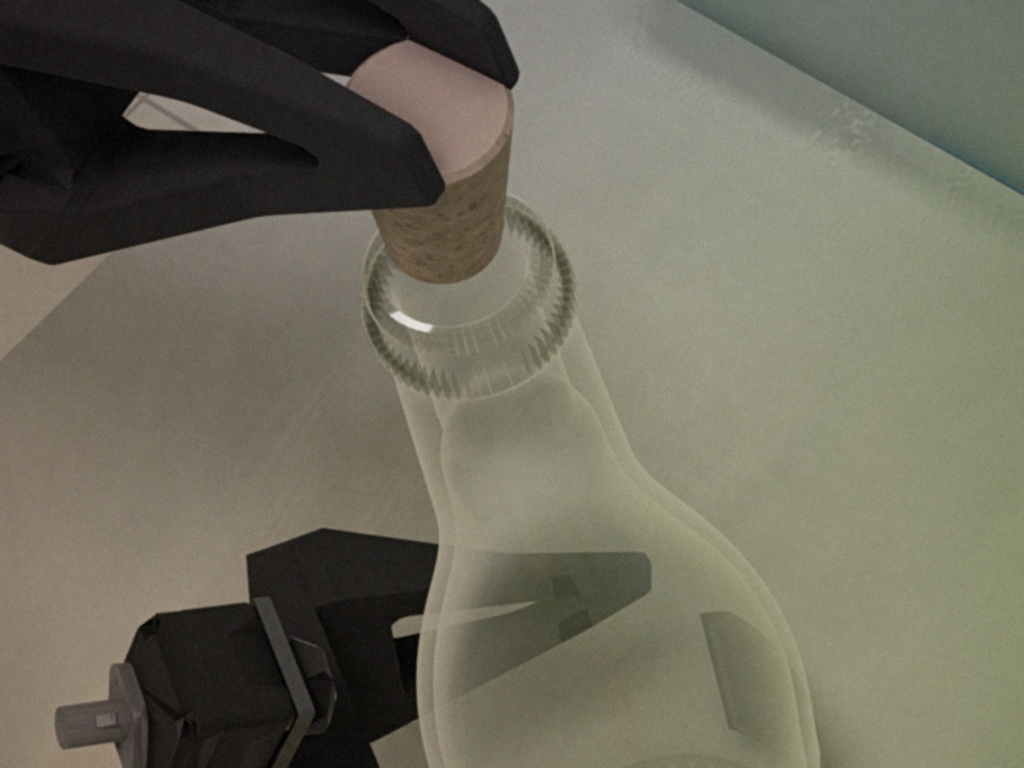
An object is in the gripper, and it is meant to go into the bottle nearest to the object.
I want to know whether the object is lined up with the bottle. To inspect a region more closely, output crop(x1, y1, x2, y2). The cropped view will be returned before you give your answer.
crop(260, 20, 630, 390)
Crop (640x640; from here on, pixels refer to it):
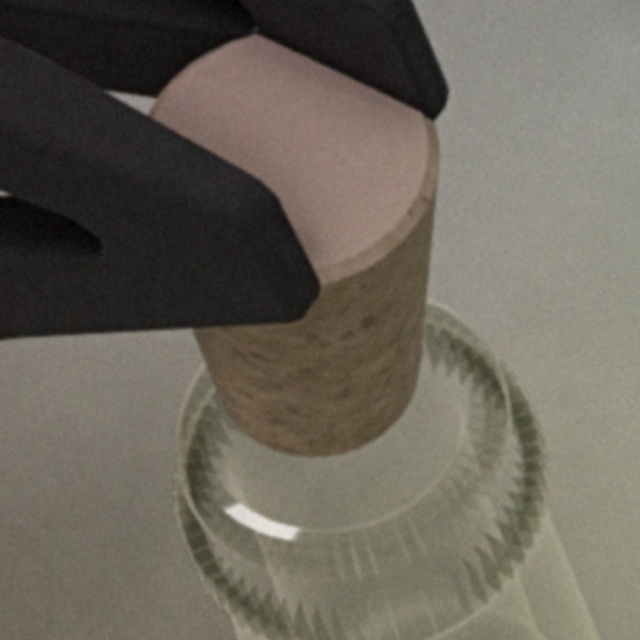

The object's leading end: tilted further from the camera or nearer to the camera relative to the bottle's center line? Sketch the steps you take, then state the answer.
Leading end at (317, 372)
30 mm back along its center line: (289, 176)
If it were straight, that would be at (238, 148)
The difference has a component of 39.3 px nearer to the camera
At about 10.29 px/mm, that's 39.3 / 10.29 = 3.8 mm
Its rear end leans asin(3.8 / 30) = 7° that way, so its leading end points further from the camera
Final answer: Further

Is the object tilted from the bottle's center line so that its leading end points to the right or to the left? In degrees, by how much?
6 degrees left

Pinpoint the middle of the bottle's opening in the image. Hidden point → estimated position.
(336, 413)

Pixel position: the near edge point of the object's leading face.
(346, 459)

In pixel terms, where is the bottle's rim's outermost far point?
(300, 313)

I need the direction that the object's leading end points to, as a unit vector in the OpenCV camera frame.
[0.04, 0.44, 0.90]

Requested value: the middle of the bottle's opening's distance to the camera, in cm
33.8 cm

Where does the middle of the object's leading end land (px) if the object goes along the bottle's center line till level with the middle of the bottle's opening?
(331, 412)
